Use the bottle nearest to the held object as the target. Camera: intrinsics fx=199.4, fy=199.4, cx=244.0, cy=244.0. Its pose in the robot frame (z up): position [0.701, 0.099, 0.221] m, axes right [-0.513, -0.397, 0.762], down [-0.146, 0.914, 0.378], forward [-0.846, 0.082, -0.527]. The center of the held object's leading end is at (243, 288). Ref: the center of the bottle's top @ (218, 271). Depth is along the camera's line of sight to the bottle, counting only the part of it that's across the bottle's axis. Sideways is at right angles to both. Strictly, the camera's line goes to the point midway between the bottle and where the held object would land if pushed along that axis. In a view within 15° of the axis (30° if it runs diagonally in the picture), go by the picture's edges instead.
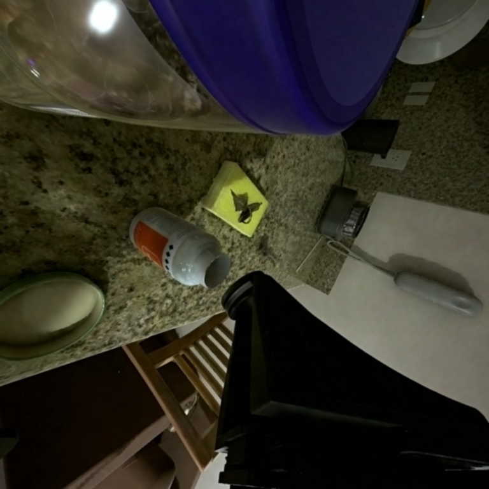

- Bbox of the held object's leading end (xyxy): [220, 270, 264, 306]
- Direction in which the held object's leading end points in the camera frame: [-0.56, -0.64, 0.52]
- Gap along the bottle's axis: 24.6 mm
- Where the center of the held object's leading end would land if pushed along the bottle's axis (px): (221, 274)
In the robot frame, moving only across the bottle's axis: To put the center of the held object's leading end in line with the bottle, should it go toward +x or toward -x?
+x
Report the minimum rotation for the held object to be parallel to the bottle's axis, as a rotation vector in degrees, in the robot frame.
[19, -3, 0]
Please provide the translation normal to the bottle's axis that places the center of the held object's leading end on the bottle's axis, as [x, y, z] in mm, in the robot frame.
[5.0, -2.2, 0.0]
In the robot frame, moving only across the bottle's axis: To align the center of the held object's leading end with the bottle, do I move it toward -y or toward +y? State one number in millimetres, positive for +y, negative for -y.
-2.2
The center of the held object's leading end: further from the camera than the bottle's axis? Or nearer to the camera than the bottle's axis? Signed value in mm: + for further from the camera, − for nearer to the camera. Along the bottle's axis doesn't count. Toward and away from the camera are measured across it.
5.5
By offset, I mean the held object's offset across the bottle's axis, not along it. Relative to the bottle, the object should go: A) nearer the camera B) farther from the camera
A
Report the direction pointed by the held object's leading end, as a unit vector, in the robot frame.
[-0.06, -0.32, -0.95]
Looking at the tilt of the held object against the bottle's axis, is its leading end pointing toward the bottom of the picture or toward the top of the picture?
Up
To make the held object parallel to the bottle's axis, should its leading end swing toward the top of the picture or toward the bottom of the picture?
Down
